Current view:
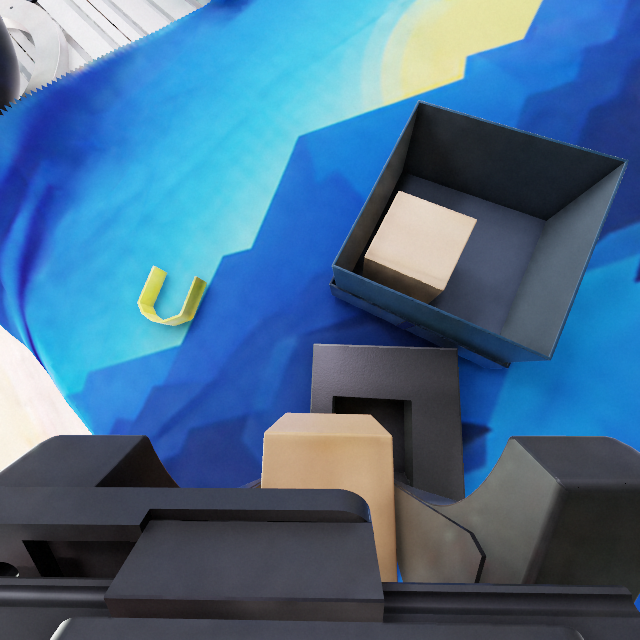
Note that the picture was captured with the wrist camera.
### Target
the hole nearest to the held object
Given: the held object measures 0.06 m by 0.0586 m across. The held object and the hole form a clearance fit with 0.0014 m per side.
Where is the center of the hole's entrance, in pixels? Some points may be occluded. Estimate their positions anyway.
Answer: (371, 440)
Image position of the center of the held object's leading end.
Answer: (327, 461)
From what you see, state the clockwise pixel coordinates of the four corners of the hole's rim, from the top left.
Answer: (332, 395), (411, 400), (413, 489), (329, 481)
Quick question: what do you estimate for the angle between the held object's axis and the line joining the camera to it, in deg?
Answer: 17
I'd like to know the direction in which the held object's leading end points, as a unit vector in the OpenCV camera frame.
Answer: [0.03, 0.20, 0.98]
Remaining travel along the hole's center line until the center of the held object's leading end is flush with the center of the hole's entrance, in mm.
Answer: Unclear when looking along the axis: roughly 17 to 40 mm. A side view would settle it.
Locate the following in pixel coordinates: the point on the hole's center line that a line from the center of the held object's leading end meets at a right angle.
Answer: (374, 453)
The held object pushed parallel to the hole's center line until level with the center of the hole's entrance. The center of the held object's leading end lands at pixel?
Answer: (331, 447)
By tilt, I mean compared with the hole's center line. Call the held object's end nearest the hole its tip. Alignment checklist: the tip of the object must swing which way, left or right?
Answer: right
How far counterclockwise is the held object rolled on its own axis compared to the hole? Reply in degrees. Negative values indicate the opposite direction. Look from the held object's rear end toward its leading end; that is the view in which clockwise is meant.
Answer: 2
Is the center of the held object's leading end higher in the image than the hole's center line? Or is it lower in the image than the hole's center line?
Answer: Lower
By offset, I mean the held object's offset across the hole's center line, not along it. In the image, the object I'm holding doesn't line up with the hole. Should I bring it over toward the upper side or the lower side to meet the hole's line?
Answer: upper
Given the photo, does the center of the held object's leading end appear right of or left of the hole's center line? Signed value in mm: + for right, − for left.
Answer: -31
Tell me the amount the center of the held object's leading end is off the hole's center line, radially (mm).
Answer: 31
